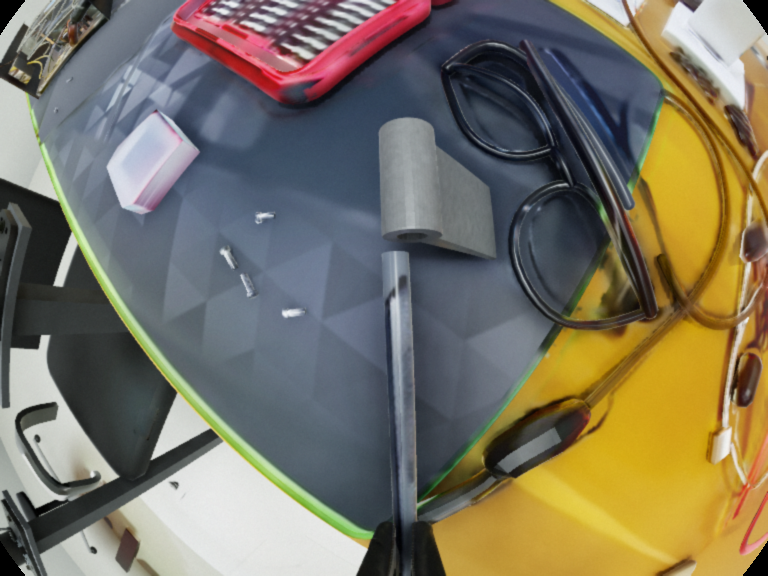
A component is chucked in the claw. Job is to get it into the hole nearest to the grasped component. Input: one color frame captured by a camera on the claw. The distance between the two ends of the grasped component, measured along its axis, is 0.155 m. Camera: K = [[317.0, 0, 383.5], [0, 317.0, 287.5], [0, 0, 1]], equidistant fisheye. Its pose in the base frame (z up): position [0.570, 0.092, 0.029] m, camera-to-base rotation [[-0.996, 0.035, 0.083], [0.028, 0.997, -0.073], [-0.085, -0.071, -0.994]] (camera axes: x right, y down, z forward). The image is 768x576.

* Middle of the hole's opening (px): (412, 236)
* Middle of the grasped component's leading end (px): (395, 253)
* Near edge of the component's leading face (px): (394, 250)
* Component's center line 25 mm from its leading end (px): (399, 348)
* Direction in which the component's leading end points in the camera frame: [-0.04, -1.00, 0.08]
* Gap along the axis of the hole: 4 mm
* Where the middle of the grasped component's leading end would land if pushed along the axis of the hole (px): (394, 240)
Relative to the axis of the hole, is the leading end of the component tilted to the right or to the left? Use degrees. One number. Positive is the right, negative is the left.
-1
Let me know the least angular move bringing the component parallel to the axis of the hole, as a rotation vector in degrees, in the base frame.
[0, 0, -1]
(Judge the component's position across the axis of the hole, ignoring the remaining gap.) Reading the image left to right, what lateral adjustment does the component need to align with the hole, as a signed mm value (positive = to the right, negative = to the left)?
+5 mm
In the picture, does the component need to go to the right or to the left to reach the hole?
It needs to go to the right.
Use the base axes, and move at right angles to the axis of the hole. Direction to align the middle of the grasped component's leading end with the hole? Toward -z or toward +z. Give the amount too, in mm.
4 mm +z
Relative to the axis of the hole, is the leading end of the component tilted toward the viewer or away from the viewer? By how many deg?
0°
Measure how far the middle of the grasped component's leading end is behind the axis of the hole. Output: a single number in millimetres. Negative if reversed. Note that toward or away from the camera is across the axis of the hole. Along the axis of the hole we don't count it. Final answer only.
4
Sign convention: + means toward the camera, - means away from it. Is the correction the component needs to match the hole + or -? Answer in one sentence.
The correction is +.
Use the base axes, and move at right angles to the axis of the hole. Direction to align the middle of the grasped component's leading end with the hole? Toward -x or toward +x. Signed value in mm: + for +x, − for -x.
-5
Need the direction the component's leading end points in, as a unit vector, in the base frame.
[0.02, -1.00, -0.01]
